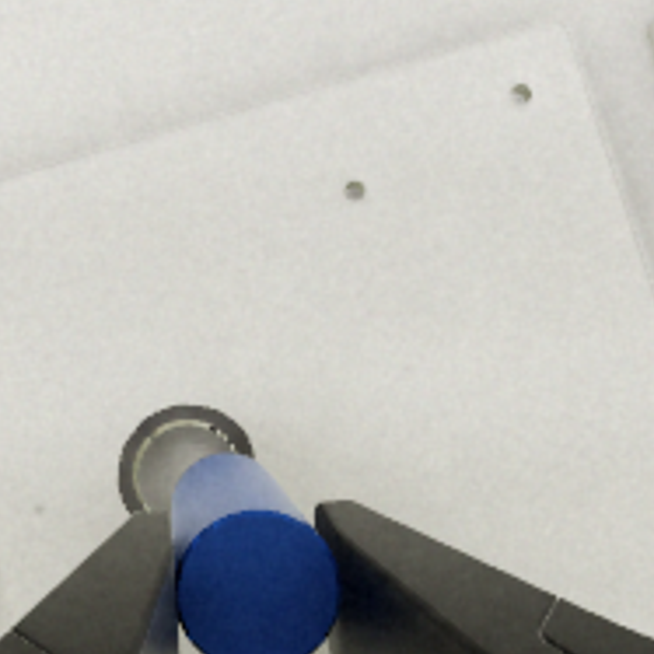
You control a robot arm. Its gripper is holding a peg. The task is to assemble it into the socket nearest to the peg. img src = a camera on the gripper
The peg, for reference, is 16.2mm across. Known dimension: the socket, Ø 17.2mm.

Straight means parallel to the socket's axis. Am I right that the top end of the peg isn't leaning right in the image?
No

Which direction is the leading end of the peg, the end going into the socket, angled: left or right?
left

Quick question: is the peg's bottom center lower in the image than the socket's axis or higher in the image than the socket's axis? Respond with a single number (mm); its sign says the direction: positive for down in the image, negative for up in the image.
5.4

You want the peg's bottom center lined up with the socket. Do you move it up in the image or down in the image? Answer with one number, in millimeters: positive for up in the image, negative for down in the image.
5.4

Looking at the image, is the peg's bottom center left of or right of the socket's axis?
right

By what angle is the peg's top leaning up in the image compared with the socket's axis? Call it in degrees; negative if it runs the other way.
-11

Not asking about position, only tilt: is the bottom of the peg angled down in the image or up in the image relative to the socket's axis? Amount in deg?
11 degrees up

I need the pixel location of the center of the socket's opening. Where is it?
(186, 473)

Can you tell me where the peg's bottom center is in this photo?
(226, 506)

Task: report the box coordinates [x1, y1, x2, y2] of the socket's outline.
[132, 419, 240, 528]

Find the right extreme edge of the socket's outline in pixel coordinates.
(241, 473)

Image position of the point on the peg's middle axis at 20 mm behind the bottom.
(235, 533)

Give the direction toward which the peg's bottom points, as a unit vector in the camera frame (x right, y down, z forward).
[0.02, -0.09, 1.00]

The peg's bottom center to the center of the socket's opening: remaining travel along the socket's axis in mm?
Unclear when looking along the axis: about 3 to 19 mm. A side view would help.

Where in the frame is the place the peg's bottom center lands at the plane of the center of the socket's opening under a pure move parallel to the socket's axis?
(226, 508)

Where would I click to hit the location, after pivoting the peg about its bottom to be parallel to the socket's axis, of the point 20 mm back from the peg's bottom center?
(224, 503)
